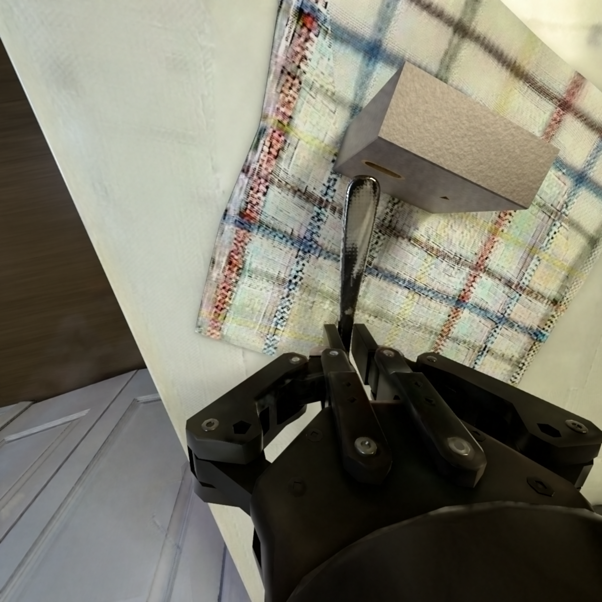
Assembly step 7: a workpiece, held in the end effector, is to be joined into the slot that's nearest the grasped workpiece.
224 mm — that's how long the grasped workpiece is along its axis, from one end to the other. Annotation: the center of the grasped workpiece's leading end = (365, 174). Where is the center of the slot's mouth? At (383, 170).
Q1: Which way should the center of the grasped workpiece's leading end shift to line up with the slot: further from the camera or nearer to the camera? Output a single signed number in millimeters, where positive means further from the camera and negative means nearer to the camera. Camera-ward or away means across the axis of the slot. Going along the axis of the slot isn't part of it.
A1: -2
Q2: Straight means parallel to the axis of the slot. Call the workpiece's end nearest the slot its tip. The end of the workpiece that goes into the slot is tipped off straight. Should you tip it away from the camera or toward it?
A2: away
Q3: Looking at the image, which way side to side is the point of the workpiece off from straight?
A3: Left
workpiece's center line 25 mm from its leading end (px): (358, 225)
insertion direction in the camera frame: [0.33, -0.92, -0.24]
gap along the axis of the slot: 4 mm
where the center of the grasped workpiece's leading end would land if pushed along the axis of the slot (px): (368, 166)
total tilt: 17°
